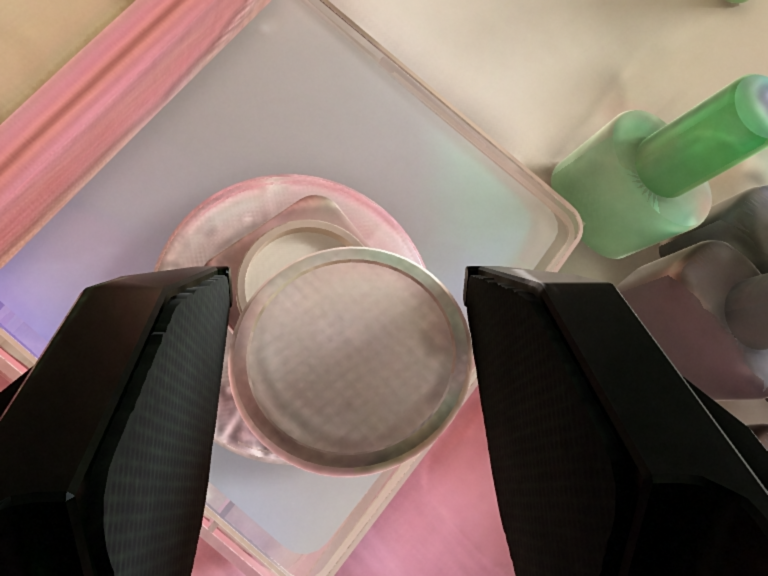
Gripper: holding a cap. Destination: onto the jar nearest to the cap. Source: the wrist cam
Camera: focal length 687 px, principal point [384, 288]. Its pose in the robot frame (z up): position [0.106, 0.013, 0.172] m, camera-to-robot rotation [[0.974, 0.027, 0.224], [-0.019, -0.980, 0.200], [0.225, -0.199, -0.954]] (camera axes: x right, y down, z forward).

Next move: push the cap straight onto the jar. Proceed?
Not yet. Swing the cap's tail end 9° right and 8° toward the bottom of the picture, pivoting on its lower end. Shift the cap 2.4 mm left and 17.4 mm toward the top of the picture. Then slide it straight on.

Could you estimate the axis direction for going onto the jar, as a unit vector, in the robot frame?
[0.00, 0.00, -1.00]

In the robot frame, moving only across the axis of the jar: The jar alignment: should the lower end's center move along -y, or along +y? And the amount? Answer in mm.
+y, 17.5 mm

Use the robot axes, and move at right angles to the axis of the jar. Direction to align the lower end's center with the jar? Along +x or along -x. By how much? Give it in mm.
-x, 2.1 mm

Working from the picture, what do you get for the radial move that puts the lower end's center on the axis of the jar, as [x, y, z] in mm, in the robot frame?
[-2.1, 17.5, 0.0]

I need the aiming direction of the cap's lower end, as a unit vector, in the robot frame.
[0.15, -0.15, -0.98]
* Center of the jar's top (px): [309, 284]
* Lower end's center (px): [351, 364]
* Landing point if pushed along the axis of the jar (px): [320, 380]
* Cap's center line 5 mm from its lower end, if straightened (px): [358, 361]
